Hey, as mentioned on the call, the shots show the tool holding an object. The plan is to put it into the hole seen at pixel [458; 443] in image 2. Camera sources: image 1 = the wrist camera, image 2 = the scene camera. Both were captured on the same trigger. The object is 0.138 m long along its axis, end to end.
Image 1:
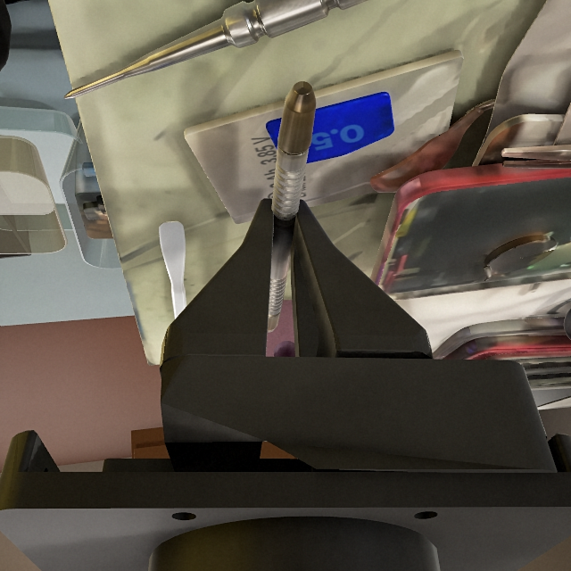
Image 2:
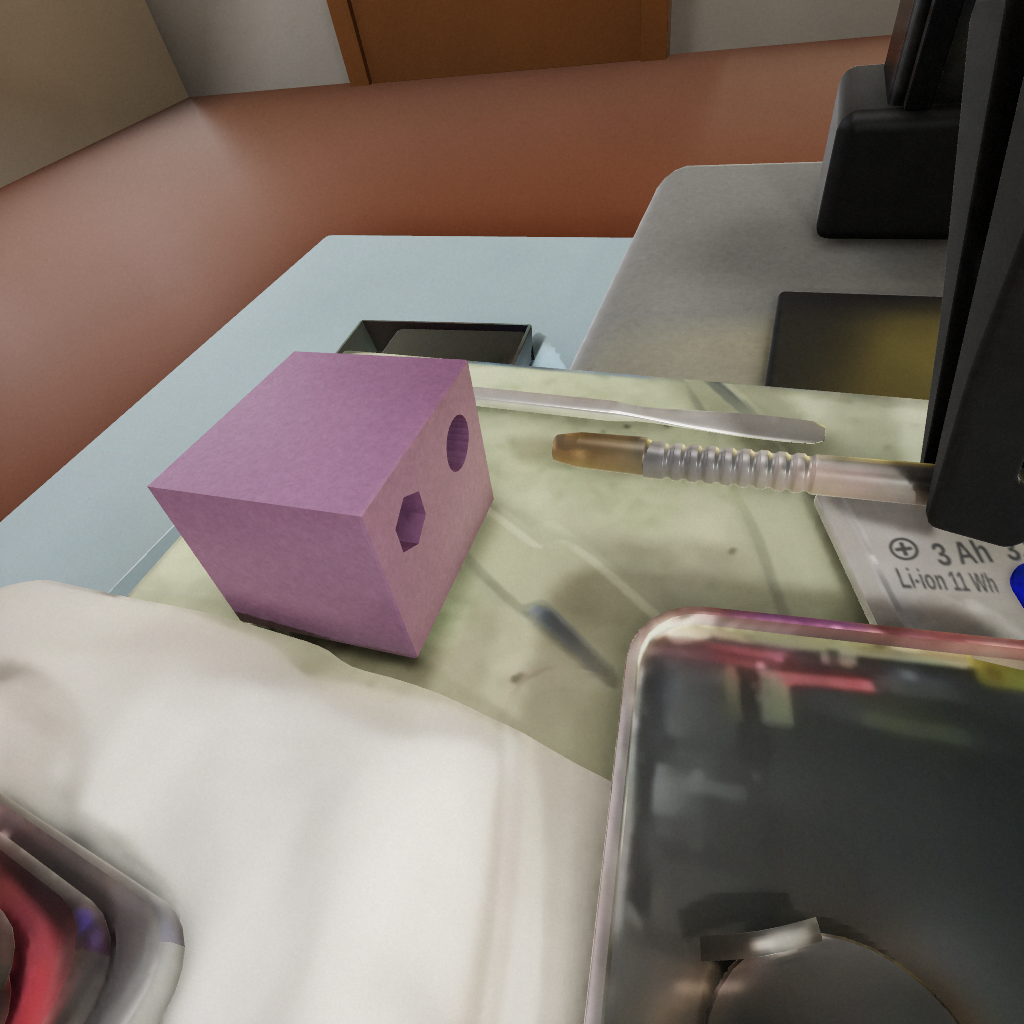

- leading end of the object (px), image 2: (554, 447)
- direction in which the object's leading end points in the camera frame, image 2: [-0.94, -0.12, 0.31]
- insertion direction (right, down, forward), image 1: [-0.07, 0.44, 0.89]
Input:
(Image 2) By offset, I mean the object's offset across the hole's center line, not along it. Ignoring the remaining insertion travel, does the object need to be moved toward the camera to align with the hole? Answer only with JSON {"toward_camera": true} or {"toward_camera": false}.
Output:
{"toward_camera": true}
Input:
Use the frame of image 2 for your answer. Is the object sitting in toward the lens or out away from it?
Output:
out
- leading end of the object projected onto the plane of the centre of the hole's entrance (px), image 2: (476, 440)
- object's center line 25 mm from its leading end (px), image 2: (671, 458)
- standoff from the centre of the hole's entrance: 18.4 mm
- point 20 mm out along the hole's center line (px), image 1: (290, 336)
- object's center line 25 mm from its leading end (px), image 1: (272, 302)
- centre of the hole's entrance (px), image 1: (286, 352)
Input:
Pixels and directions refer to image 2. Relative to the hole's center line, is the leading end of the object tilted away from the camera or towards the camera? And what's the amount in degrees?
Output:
1° away
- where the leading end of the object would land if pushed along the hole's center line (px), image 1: (266, 341)
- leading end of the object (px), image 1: (268, 326)
